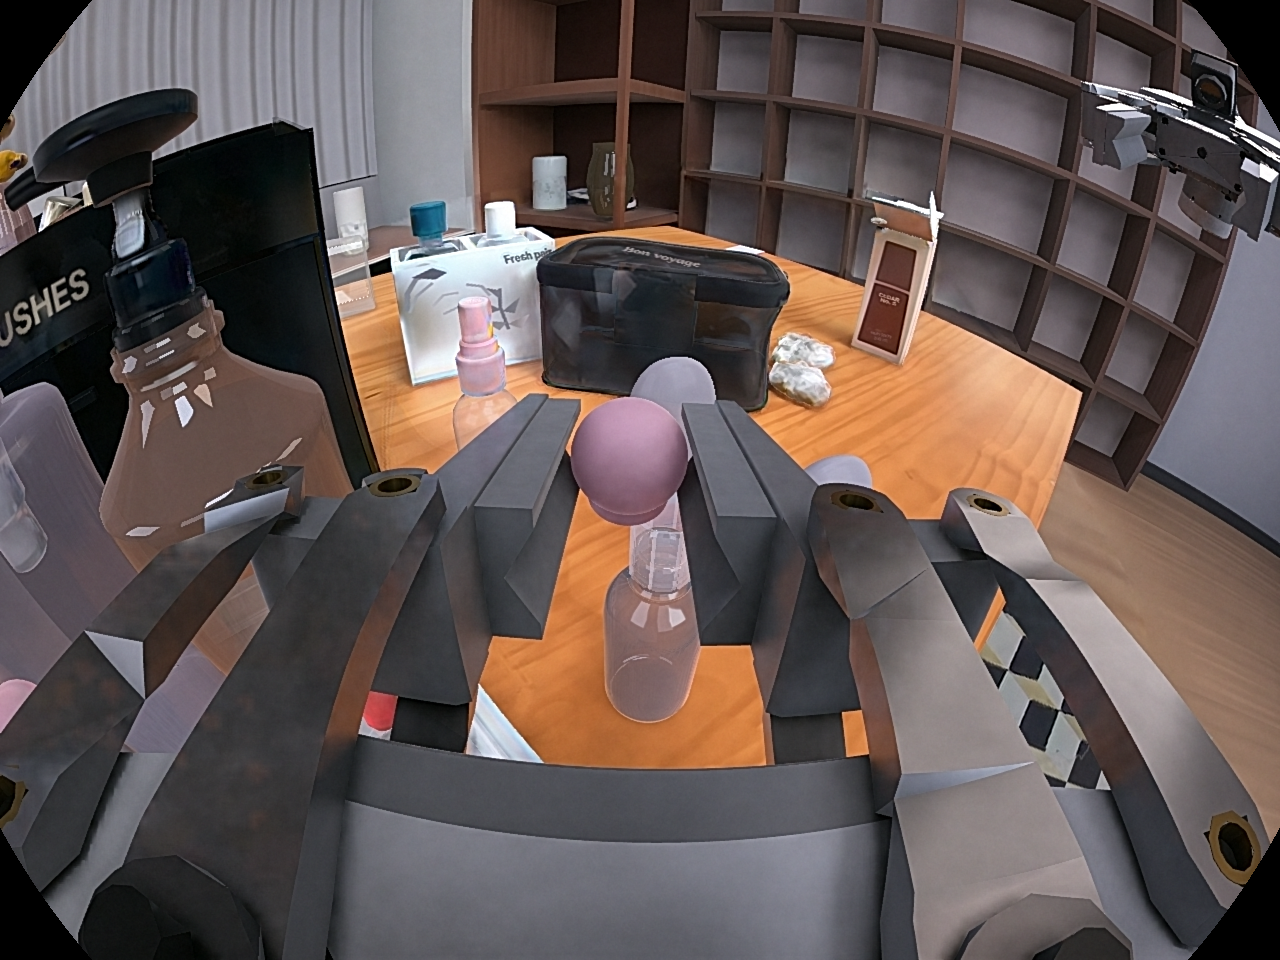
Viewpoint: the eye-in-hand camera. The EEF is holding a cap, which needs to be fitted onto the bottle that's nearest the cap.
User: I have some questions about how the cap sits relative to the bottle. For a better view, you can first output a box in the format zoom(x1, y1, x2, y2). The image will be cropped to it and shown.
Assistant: zoom(450, 330, 720, 600)
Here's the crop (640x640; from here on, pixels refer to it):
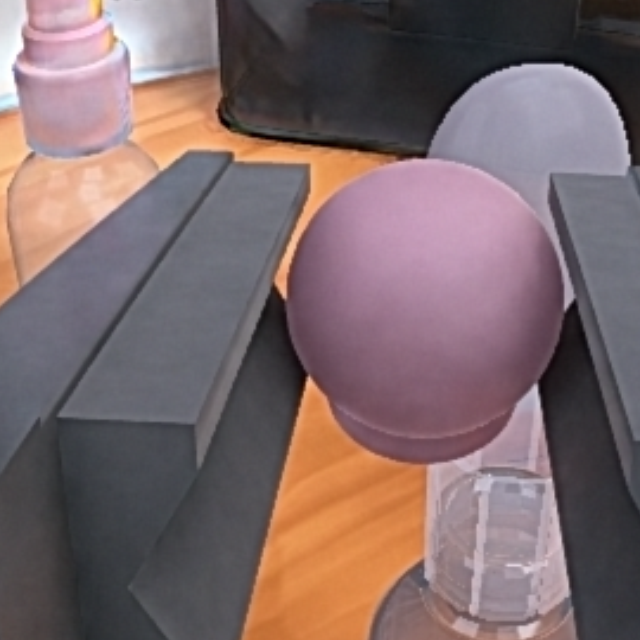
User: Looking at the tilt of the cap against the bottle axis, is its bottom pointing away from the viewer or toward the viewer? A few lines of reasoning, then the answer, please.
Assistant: If it were straight, the cap would be seen about 50° from end-on
It's seen about 37° from end-on
Its tail end leans 50 - 37 = 13° toward the viewer, so its bottom points away from the viewer
Answer: Away
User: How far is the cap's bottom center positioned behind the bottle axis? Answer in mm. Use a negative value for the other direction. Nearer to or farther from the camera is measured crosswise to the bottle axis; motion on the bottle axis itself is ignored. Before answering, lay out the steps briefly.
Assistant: Bottom at (422, 384), bottle at (515, 426)
Gap along the axis ≈ 5.3 mm
Pushed straight on, it lands at (420, 424)
Its miss has a component of 4.5 px toward the viewer
Scale that way ≈ 6.52 px/mm
Offset = 4.5 / 6.52 = 0.7 mm
Answer: -0.7
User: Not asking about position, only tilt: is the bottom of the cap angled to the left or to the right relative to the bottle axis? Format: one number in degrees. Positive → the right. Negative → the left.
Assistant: 0
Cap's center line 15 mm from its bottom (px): (425, 284)
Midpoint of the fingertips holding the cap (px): (426, 277)
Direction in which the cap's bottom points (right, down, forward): [-0.04, 0.62, 0.78]
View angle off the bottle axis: 48 deg
